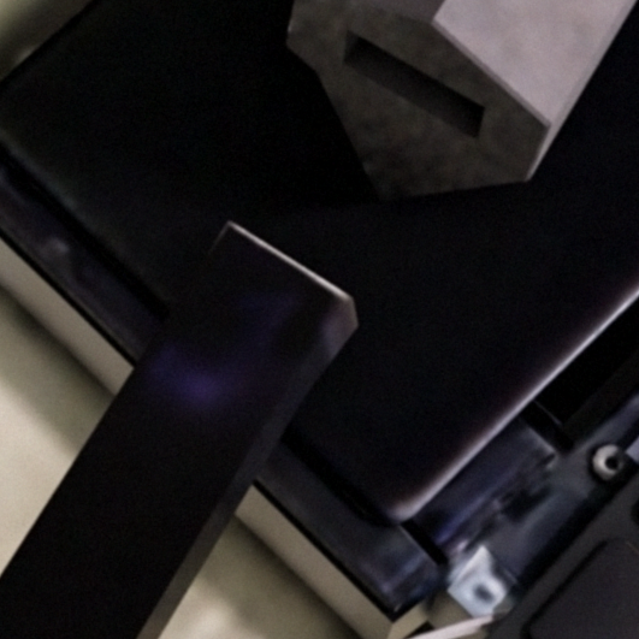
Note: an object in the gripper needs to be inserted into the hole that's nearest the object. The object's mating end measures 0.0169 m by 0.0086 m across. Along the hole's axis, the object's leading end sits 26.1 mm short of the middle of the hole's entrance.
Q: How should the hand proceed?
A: Turn the object 7.0 degrees clockwise, as seen from its rear end. Then push it straight in.

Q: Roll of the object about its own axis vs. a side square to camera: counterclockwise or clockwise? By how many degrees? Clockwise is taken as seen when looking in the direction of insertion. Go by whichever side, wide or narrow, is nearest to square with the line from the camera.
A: 13.0 degrees counterclockwise

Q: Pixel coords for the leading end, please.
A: (296, 269)

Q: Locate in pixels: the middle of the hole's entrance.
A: (413, 85)

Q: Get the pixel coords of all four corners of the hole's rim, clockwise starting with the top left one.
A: (347, 28), (487, 109), (476, 140), (339, 61)

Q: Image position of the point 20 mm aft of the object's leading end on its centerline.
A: (201, 419)

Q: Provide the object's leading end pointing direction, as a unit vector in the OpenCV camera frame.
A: [0.51, -0.79, 0.34]

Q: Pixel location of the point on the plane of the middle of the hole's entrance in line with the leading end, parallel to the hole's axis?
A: (411, 83)

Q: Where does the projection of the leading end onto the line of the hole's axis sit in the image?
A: (297, 271)
